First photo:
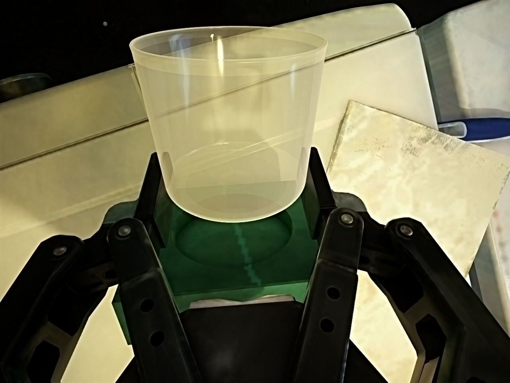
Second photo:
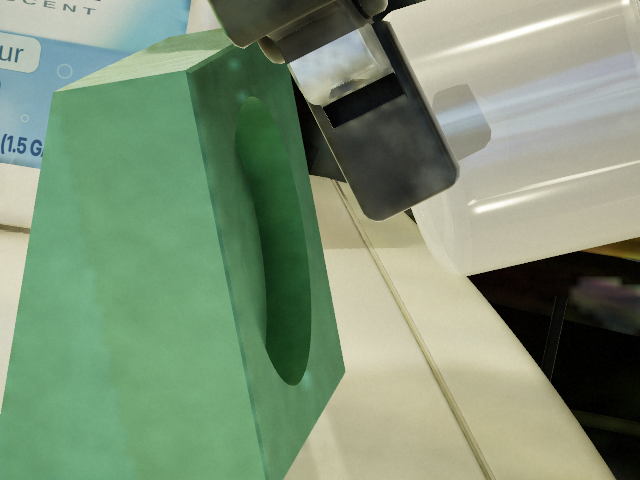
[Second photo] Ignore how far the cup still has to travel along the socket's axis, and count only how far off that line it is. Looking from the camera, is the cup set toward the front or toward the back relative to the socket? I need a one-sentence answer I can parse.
It is set toward the front.

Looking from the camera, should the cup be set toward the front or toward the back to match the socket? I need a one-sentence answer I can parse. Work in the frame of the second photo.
It should be set toward the back.

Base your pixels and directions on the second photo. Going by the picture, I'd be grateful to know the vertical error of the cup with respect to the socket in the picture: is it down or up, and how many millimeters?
Up, 16.2 mm

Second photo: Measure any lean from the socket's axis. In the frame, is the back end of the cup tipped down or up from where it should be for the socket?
up
